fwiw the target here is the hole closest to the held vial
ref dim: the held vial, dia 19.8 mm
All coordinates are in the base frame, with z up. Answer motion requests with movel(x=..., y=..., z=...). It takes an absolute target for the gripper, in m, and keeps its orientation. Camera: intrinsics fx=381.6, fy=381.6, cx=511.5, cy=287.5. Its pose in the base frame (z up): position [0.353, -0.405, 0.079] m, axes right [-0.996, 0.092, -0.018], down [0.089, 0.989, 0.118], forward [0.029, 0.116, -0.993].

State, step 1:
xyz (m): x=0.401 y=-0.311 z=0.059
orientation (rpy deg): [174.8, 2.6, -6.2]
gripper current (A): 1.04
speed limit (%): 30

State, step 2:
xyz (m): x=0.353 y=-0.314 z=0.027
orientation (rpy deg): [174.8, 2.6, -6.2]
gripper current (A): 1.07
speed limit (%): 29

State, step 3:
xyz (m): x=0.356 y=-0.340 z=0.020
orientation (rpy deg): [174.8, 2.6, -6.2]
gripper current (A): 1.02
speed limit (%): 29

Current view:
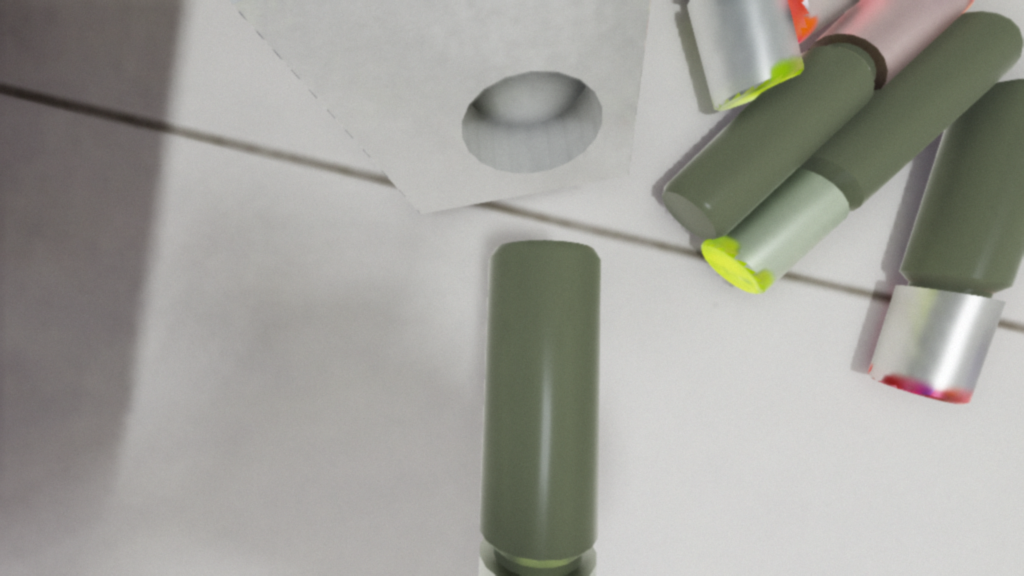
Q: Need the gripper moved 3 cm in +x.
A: movel(x=0.386, y=-0.340, z=0.020)
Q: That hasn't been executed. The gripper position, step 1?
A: x=0.401 y=-0.311 z=0.059
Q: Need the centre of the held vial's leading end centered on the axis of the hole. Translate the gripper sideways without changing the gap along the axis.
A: movel(x=0.357, y=-0.346, z=0.033)
